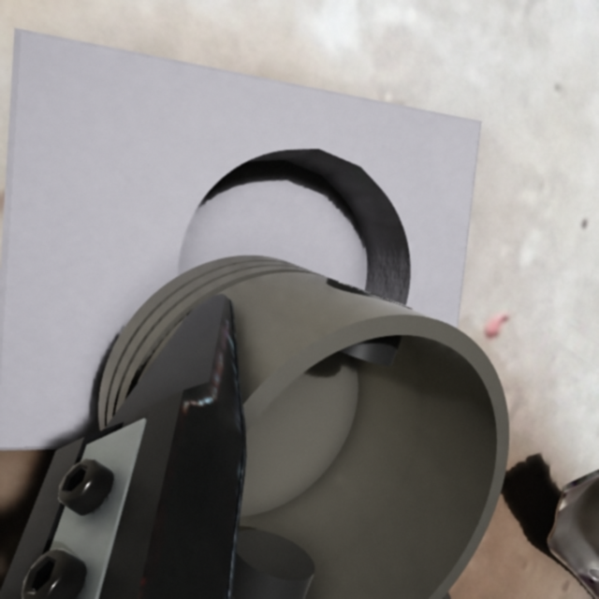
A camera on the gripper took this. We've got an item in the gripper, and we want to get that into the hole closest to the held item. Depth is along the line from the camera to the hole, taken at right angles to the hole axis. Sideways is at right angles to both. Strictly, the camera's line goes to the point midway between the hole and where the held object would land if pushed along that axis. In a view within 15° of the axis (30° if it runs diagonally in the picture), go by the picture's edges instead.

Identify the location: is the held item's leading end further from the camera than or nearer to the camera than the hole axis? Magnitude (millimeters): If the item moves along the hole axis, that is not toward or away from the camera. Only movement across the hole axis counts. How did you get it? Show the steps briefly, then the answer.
Leading end at [237, 389], hole at [302, 275]
Gap along the axis ≈ 18.3 mm
Pushed straight in, it lands at [218, 371]
Its miss has a component of 34.1 px nearer to the camera
Scale that way ≈ 3.7 px/mm
Offset = 34.1 / 3.7 = 9.2 mm
Answer: Nearer, 9.2 mm

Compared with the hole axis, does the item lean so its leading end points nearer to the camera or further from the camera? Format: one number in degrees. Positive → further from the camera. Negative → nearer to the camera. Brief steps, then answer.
Leading end at [237, 389]
50 mm back along its center line: [370, 504]
If it were straight, that would be at [324, 469]
The difference has a component of 61.0 px further from the camera
At about 5.67 px/mm, that's 61.0 / 5.67 = 10.8 mm
Its back end leans asin(10.8 / 50) = 12° that way, so its leading end points nearer to the camera
Answer: -12

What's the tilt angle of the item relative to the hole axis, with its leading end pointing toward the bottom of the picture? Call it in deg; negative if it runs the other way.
-3

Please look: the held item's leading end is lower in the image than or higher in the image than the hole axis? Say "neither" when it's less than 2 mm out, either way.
Lower
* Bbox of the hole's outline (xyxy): [178, 148, 410, 400]
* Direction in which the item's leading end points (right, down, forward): [-0.50, -0.24, 0.83]
